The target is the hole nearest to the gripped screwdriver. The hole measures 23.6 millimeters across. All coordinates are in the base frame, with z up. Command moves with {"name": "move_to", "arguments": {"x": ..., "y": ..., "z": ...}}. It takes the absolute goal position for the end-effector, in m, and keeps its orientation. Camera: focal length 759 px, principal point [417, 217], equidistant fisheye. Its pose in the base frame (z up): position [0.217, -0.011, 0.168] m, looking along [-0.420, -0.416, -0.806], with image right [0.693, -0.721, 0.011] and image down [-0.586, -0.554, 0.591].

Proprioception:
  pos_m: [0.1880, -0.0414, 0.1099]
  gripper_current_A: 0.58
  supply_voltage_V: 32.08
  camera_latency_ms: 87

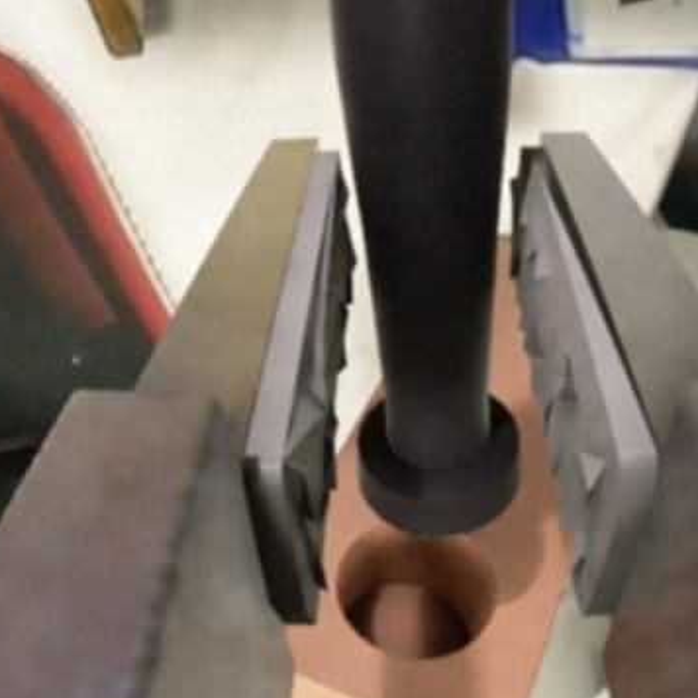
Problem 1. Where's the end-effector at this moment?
[0.1880, -0.0414, 0.1099]
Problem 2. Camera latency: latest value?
87 ms
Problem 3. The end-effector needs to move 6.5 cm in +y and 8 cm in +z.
{"name": "move_to", "arguments": {"x": 0.1880, "y": 0.0236, "z": 0.1899}}
